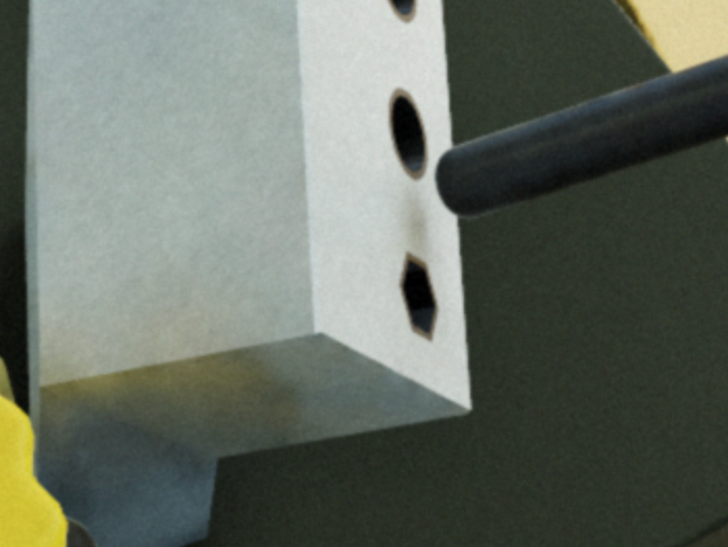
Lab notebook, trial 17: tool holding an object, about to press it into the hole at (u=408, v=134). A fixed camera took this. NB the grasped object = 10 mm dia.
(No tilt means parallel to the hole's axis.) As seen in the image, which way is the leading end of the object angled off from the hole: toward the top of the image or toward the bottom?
bottom
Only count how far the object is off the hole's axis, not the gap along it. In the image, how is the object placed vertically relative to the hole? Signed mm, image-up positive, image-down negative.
-8.3 mm
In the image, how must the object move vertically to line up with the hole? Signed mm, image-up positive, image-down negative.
+8.3 mm
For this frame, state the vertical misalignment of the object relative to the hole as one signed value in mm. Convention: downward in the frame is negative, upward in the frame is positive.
-8.3 mm
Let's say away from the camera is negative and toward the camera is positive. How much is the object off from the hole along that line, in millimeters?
+2.7 mm
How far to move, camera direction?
2.7 mm away from the camera.
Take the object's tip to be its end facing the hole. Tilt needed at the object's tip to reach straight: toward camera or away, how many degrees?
Toward, 8°
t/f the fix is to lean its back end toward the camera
false
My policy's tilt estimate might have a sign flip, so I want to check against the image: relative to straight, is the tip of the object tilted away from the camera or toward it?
The tip is tilted away from the camera.
